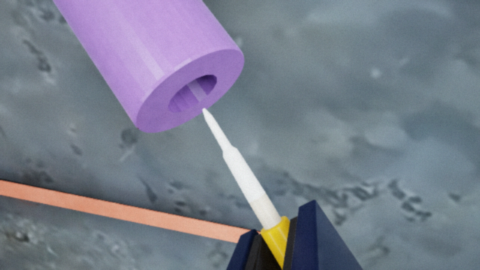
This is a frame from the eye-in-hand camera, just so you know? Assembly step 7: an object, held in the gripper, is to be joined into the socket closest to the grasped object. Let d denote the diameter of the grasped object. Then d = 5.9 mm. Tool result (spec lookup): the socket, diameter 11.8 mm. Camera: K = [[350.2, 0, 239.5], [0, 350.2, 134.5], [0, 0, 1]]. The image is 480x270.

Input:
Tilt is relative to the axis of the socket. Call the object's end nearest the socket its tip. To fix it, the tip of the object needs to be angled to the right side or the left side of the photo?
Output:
It needs to be angled to the left side.
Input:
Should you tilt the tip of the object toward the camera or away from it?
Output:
away
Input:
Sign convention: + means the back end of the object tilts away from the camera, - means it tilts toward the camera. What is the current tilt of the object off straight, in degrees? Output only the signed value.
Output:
+11
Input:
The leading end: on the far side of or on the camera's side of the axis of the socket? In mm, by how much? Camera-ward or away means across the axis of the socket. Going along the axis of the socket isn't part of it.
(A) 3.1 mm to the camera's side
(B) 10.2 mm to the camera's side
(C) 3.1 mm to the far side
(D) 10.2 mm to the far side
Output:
A
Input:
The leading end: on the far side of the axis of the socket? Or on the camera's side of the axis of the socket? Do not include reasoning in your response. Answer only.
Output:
Camera's side
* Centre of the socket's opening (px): x=193, y=94
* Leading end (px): x=203, y=108
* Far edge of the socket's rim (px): x=199, y=102
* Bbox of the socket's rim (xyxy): [167, 74, 216, 112]
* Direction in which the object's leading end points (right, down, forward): [-0.52, -0.86, 0.03]
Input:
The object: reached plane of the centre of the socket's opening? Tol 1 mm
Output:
No
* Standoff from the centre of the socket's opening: 5.0 mm
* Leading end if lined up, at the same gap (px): x=206, y=112
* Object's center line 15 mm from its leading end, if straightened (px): x=248, y=171
